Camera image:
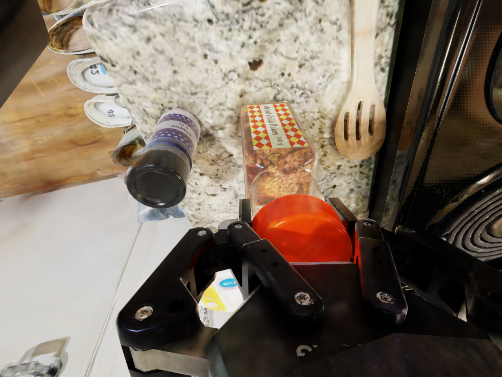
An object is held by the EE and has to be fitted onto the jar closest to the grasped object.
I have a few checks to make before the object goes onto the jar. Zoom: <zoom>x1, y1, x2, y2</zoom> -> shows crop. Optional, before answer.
<zoom>220, 150, 370, 300</zoom>
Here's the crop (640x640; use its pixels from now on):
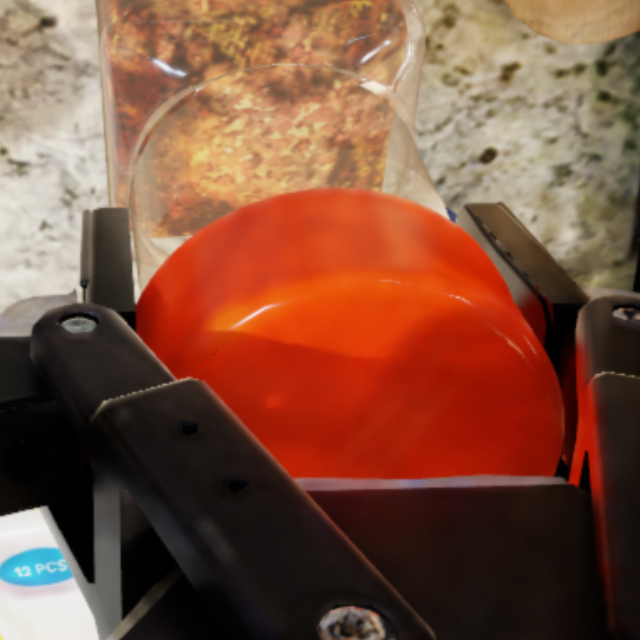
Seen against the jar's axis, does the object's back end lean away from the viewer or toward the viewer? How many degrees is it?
toward, 14 degrees
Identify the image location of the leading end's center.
x=316, y=359
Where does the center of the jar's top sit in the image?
x=296, y=273
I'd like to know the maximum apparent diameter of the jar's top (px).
319 px
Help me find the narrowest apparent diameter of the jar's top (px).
218 px
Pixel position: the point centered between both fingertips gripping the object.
x=285, y=251
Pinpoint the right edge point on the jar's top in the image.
x=455, y=230
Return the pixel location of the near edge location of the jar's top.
x=263, y=156
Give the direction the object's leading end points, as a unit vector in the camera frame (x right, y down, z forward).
[-0.02, -0.43, 0.90]
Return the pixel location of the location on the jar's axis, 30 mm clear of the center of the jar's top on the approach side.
x=341, y=429
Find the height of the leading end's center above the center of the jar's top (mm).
18 mm
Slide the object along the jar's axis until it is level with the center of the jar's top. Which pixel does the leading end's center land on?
x=292, y=273
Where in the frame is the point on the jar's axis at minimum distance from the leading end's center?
x=321, y=358
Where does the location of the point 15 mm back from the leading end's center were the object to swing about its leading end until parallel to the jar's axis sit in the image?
x=341, y=445
